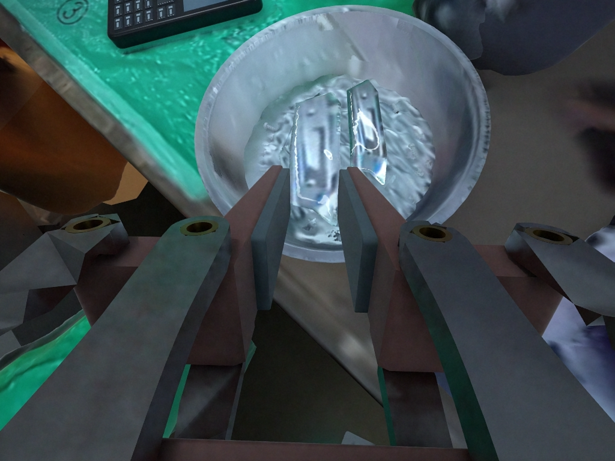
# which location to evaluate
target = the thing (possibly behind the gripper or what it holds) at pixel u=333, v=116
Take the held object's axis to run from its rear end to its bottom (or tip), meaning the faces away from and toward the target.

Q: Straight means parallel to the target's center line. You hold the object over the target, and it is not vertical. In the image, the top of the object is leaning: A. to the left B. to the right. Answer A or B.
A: B
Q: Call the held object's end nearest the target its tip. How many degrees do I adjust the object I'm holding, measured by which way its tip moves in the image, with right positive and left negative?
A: 6°
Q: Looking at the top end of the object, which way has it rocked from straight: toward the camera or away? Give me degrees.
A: Toward the camera, 3°
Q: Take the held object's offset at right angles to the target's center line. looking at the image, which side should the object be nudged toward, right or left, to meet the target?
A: right
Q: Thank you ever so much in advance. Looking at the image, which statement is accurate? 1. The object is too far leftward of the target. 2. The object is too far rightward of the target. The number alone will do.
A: 1
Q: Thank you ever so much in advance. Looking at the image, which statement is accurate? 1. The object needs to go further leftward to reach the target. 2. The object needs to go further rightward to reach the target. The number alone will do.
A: 2
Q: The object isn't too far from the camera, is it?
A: No, it isn't.
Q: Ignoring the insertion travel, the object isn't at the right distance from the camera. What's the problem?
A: It's too close to the camera.
